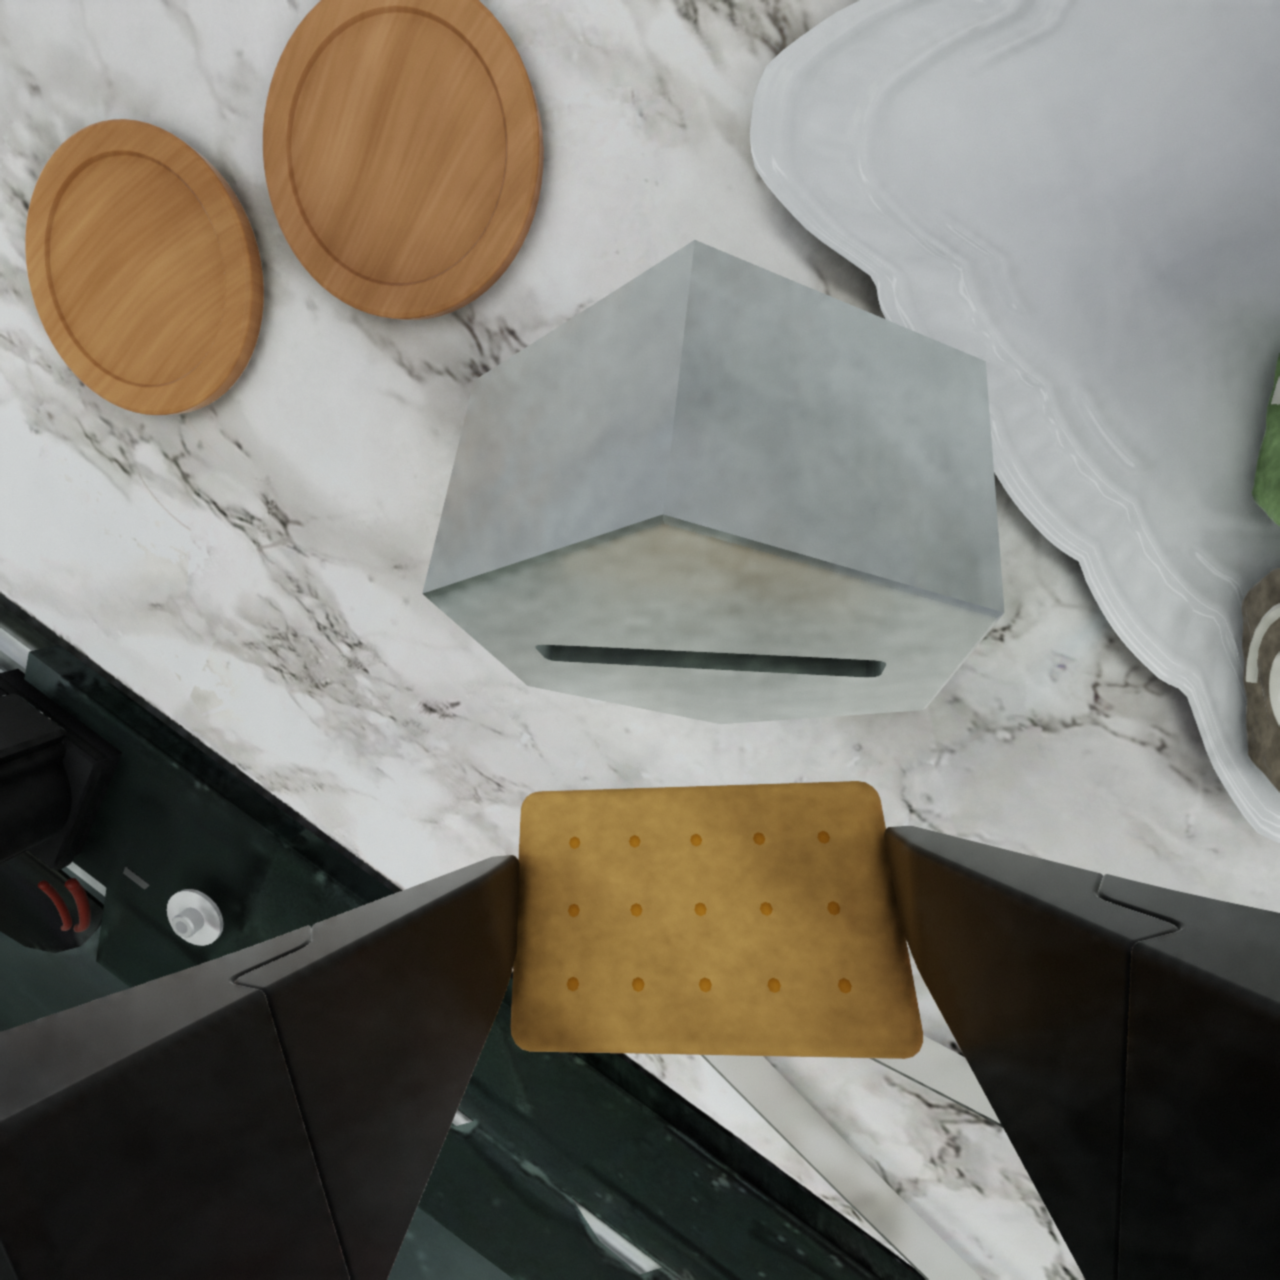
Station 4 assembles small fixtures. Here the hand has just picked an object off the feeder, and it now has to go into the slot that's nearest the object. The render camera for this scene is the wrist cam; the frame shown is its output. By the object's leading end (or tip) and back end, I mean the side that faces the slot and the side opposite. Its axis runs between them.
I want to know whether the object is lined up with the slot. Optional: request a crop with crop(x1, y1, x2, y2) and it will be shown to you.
crop(400, 560, 960, 1120)
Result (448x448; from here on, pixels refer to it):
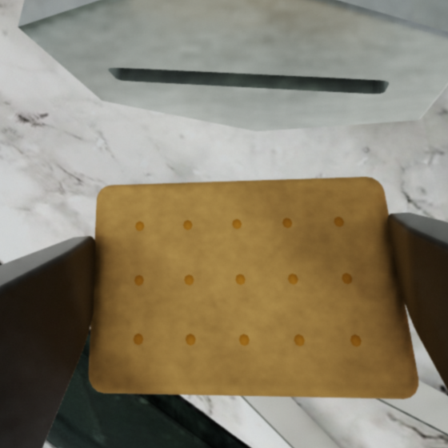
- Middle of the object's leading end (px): x=235, y=183
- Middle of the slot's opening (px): x=242, y=80
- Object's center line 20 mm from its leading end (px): x=239, y=288
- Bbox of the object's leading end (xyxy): [97, 174, 380, 190]
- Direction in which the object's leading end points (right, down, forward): [0.00, -0.91, 0.42]
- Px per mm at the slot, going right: 4.7
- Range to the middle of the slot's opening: 11.7 cm
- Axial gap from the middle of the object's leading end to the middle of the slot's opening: 21.5 mm
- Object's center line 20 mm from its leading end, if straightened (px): x=226, y=287
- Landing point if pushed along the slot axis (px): x=243, y=84
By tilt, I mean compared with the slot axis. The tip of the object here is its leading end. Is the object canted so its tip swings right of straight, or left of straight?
Left
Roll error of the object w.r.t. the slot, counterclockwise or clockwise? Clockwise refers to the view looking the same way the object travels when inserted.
Clockwise
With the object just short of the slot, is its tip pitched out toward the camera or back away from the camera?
Back away from the camera
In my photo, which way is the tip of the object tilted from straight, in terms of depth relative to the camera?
Away from the camera
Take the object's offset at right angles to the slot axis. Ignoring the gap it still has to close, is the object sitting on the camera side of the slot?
No
